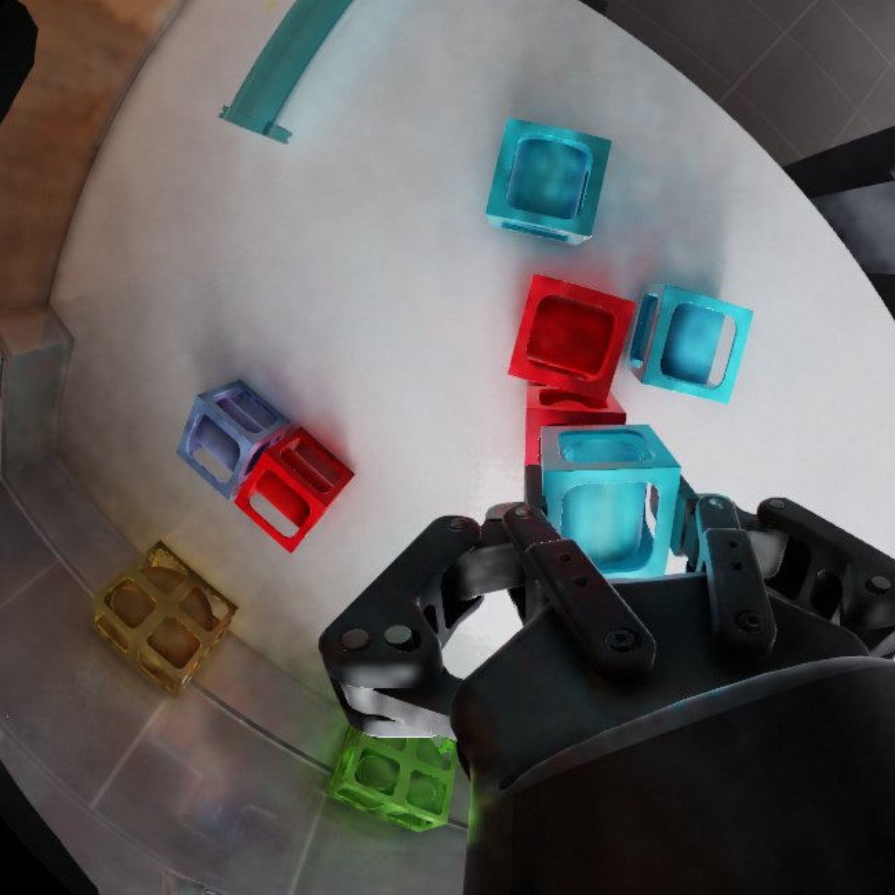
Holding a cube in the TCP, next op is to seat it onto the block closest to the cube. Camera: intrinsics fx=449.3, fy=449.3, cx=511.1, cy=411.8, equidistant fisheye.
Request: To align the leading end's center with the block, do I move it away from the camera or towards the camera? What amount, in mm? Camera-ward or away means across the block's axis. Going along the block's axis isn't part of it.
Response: Towards, 2.9 mm

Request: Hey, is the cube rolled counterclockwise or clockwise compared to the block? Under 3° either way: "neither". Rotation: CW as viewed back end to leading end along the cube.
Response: neither

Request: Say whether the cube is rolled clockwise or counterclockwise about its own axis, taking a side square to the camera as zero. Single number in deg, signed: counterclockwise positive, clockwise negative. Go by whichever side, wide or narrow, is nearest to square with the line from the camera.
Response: -21
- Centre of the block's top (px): (574, 458)
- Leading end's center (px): (593, 475)
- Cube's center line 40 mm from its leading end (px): (611, 523)
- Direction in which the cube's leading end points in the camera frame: [0.01, -0.28, 0.96]
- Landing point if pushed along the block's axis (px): (588, 460)
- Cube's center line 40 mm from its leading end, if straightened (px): (608, 524)
